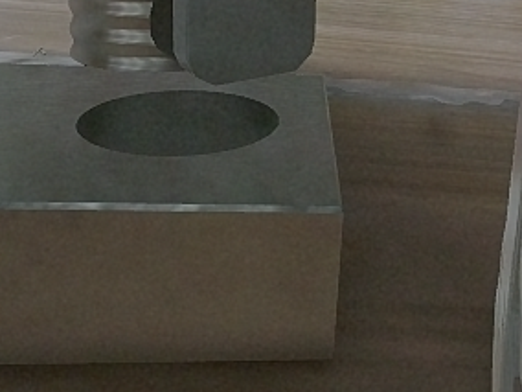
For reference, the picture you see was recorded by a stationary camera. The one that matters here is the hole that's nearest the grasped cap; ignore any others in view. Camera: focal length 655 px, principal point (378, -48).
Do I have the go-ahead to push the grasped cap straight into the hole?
Not yet. Tilt the grasped cap's tail end 4 deg to the right, pivoting on its leading end. Shift the grasped cap 1 mm to the right and 4 mm away from the viewer. Then push it straight in.
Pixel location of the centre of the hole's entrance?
(181, 118)
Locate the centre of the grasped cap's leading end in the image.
(178, 43)
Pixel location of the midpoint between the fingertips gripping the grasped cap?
(173, 38)
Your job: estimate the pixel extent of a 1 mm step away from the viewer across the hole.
1.9
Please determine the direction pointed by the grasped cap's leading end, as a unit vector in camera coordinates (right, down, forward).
[-0.02, 0.99, 0.10]
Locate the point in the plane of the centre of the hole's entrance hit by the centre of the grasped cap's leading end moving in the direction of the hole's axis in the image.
(174, 126)
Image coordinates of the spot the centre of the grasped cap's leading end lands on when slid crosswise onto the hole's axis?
(185, 38)
